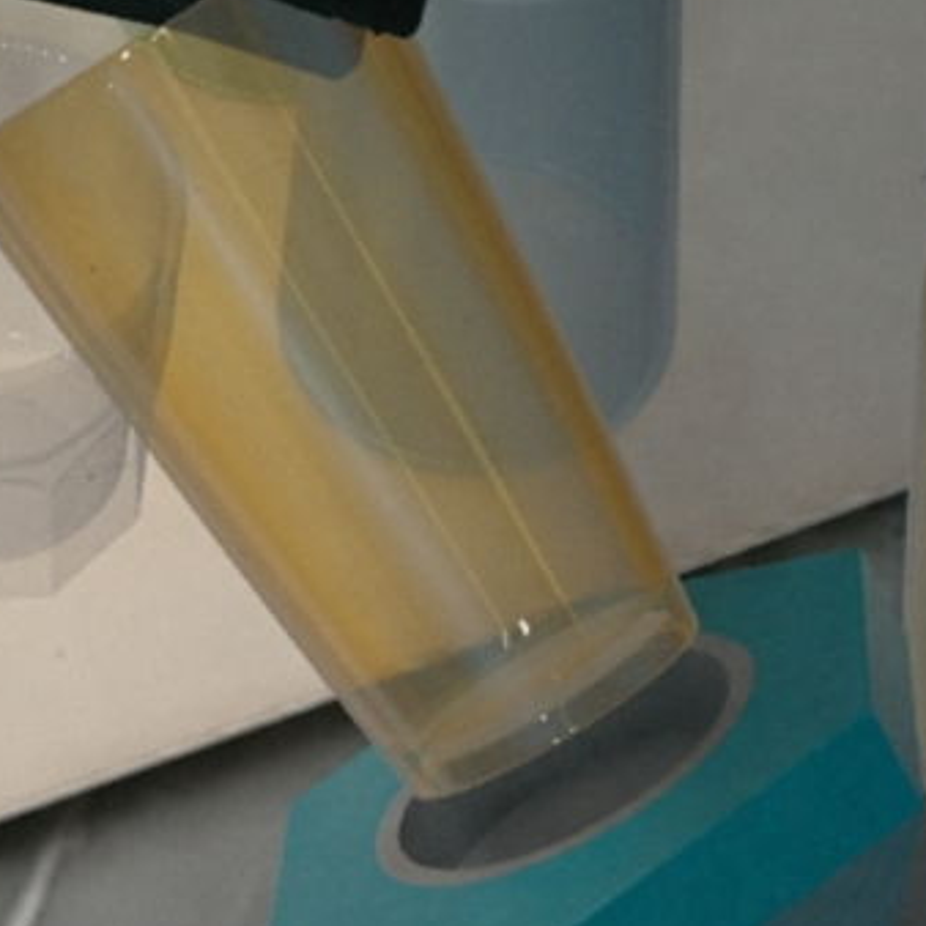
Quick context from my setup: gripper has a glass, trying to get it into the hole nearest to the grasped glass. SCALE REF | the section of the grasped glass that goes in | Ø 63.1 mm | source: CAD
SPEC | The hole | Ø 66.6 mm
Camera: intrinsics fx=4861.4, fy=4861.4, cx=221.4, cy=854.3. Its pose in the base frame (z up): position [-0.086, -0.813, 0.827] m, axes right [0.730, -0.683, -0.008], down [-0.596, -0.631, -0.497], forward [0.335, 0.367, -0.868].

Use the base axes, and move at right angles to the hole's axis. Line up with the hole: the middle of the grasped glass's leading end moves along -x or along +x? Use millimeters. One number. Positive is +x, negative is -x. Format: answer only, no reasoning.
-2.9

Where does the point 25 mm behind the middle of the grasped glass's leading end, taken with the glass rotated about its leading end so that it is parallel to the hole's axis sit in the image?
(493, 598)

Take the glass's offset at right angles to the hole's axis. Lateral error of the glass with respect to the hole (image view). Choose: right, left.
Right

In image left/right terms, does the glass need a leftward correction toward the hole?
Yes

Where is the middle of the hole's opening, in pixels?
(562, 757)

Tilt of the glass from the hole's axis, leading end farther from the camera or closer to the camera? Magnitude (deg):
13° closer

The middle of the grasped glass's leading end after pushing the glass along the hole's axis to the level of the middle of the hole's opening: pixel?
(578, 748)

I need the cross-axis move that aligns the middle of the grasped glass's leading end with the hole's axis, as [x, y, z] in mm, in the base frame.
[-2.9, 1.2, -1.2]

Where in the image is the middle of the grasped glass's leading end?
(558, 712)

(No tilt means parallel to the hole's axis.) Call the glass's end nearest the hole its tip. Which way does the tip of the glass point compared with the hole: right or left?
Right

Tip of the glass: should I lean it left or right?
Left.

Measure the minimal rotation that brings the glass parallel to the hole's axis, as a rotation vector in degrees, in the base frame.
[12, -2, 2]

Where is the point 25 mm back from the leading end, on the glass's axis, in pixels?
(485, 594)

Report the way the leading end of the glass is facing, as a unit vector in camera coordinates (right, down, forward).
[0.53, 0.83, 0.16]

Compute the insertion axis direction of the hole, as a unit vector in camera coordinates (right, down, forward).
[0.48, 0.80, 0.37]

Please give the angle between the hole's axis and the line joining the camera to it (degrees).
67

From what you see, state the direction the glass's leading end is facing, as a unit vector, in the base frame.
[-0.06, -0.83, -0.55]
